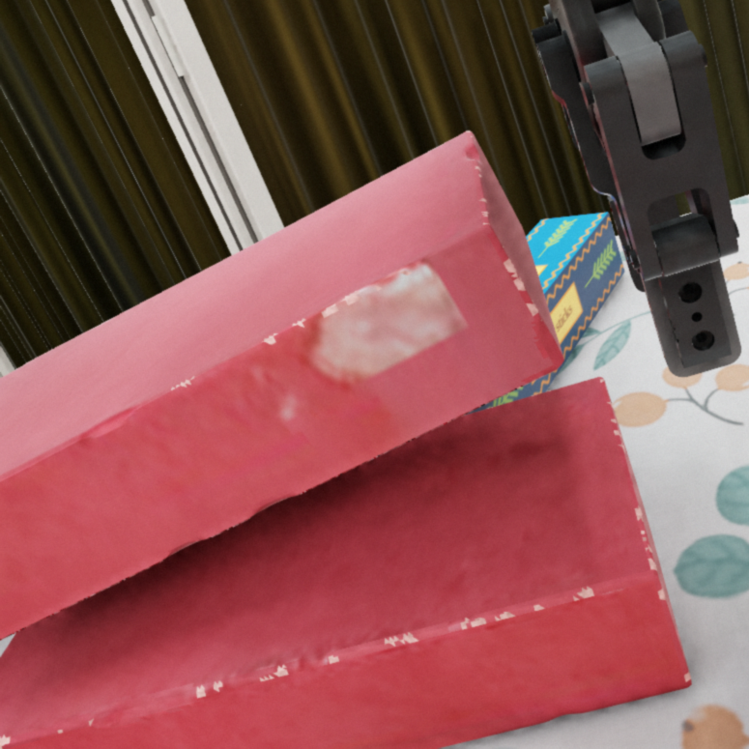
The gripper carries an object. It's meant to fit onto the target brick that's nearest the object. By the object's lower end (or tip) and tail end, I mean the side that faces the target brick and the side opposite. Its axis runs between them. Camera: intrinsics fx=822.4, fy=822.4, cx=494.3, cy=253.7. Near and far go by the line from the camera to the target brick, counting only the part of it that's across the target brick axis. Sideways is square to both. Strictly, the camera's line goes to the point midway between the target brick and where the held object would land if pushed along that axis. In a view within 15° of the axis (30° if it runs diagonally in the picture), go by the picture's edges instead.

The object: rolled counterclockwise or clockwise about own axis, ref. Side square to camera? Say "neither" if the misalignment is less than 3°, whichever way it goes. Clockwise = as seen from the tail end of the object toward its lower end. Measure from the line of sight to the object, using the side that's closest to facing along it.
clockwise
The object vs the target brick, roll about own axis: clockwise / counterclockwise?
counterclockwise
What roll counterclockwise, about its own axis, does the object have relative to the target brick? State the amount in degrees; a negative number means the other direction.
3
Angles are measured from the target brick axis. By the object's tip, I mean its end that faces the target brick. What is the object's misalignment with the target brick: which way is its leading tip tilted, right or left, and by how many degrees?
Right, 9 degrees
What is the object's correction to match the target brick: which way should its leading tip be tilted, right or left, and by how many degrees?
Left, 9 degrees
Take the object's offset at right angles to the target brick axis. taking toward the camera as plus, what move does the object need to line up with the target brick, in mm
+14.3 mm
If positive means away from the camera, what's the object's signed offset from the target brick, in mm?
+14.3 mm
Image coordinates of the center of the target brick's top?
x=312, y=541
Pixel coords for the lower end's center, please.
x=250, y=432
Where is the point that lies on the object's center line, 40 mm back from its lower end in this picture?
x=184, y=346
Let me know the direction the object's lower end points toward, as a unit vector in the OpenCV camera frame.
[0.46, 0.82, 0.35]
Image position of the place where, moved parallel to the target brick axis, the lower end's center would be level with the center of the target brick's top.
x=297, y=525
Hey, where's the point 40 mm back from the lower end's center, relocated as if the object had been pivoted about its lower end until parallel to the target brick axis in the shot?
x=202, y=338
